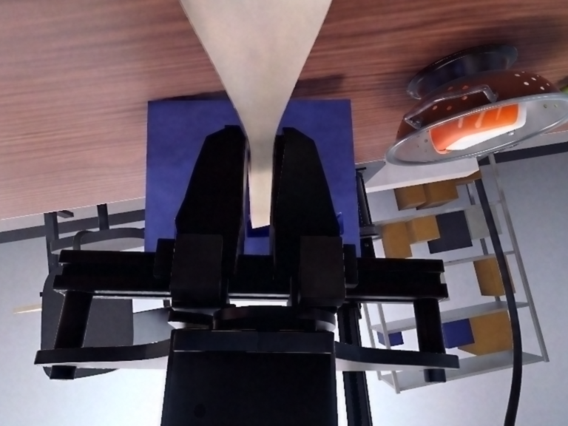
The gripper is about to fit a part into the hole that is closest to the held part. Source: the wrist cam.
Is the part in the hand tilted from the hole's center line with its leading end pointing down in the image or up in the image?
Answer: down
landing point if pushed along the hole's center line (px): (260, 225)
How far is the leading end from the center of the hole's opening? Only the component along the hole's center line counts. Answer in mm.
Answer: Can't tell exactly from nearly end-on: about 0 to 16 mm. A look from the side would settle it.
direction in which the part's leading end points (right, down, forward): [-0.04, 0.40, 0.91]
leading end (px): (259, 221)
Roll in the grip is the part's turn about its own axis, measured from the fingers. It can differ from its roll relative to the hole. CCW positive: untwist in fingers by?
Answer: -11°
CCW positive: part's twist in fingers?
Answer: +11°
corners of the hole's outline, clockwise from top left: (246, 214), (273, 214), (273, 236), (246, 237)
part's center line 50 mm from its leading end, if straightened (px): (259, 196)
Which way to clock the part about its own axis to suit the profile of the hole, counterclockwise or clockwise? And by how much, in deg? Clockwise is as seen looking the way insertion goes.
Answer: clockwise, 8°
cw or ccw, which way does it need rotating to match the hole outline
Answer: cw
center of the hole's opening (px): (259, 225)
